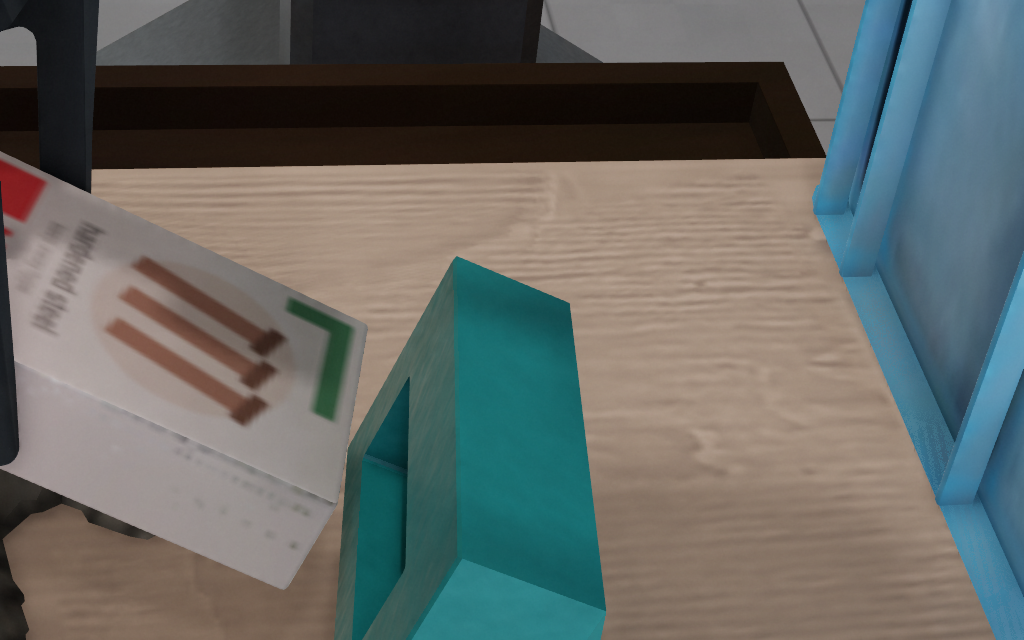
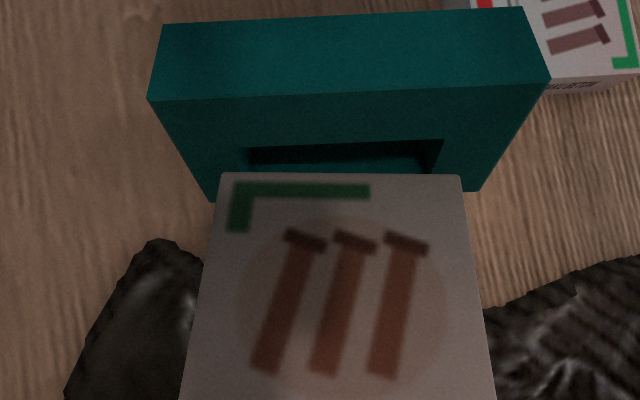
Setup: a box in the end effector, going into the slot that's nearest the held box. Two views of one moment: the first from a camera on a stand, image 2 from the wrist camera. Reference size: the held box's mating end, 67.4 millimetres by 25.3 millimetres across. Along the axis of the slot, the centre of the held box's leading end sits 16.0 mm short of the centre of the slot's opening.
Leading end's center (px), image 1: (330, 450)
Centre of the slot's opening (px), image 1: (382, 508)
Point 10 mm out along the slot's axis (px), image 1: (339, 492)
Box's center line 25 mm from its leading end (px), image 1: (221, 402)
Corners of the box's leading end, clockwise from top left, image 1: (370, 323), (339, 504), (285, 594), (323, 405)
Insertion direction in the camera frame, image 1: [0.89, 0.37, 0.27]
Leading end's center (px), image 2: (338, 193)
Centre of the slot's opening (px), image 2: (337, 165)
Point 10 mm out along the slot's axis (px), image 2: (338, 190)
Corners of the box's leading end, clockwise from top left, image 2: (219, 170), (460, 172), (439, 213), (238, 210)
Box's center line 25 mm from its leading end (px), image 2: (337, 272)
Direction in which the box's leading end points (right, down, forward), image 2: [0.03, -0.87, 0.48]
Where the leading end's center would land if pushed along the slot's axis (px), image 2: (335, 150)
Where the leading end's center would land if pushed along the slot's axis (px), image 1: (399, 476)

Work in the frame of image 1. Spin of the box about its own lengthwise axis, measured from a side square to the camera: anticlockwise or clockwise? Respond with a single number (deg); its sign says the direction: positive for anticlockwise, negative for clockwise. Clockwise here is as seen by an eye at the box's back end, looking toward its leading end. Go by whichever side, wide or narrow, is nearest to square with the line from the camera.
-34.6

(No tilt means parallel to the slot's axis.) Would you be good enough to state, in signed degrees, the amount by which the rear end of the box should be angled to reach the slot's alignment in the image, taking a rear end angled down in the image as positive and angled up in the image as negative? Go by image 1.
+2.8°

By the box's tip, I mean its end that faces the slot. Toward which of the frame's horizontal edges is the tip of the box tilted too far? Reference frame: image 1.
Toward the bottom edge

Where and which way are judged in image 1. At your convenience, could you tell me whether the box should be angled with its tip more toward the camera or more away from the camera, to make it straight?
Away

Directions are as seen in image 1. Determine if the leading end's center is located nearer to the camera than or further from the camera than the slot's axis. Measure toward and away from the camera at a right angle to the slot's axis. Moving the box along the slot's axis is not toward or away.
Nearer

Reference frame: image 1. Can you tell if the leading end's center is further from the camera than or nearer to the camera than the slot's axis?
Nearer

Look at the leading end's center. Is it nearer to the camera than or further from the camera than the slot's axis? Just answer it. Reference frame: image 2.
Nearer

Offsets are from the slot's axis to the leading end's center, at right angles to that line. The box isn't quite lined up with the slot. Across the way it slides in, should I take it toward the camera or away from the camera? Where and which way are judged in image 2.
away
